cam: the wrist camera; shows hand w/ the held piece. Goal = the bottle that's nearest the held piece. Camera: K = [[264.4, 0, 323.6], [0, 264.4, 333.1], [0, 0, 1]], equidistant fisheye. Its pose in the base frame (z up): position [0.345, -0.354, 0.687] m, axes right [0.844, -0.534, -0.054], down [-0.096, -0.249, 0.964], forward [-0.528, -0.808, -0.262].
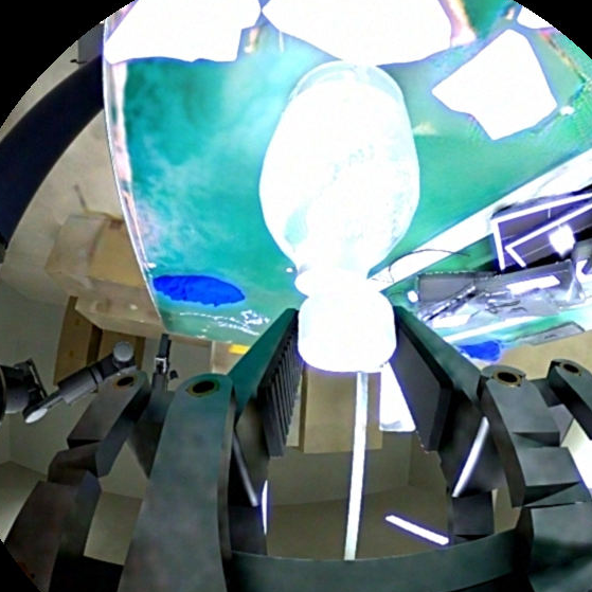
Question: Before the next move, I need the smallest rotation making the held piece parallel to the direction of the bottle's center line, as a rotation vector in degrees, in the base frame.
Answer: [10, -10, 0]
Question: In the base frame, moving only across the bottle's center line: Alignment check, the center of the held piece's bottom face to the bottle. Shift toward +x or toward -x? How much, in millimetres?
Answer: 8 mm -x
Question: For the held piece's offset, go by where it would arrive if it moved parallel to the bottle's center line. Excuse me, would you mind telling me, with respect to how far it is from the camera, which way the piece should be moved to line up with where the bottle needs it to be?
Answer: Farther from the camera
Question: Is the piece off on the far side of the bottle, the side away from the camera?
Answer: No
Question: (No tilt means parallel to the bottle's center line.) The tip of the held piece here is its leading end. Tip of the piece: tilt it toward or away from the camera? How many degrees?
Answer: Toward, 13°
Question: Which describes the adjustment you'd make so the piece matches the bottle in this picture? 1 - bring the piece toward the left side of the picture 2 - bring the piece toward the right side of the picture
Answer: 1
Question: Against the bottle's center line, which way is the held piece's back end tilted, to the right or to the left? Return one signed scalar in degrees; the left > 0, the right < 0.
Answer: -3
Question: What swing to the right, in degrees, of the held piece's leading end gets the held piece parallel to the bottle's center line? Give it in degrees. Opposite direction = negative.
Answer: 3
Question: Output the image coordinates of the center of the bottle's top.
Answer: (331, 285)
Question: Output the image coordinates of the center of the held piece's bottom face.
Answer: (345, 314)
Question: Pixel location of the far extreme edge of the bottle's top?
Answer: (331, 299)
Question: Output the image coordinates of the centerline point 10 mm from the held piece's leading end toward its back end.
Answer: (346, 337)
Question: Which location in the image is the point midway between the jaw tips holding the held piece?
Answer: (345, 331)
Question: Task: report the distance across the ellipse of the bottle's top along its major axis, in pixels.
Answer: 70
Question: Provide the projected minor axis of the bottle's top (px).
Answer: 31
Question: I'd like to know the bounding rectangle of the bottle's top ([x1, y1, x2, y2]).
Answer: [295, 268, 366, 299]
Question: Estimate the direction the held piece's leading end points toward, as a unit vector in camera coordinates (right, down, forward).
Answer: [0.00, -0.88, 0.48]
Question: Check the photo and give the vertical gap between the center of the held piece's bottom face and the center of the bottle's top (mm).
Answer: 15
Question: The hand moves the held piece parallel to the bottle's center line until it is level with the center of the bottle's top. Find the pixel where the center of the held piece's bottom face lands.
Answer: (346, 280)
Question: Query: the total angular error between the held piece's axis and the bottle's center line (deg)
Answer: 14
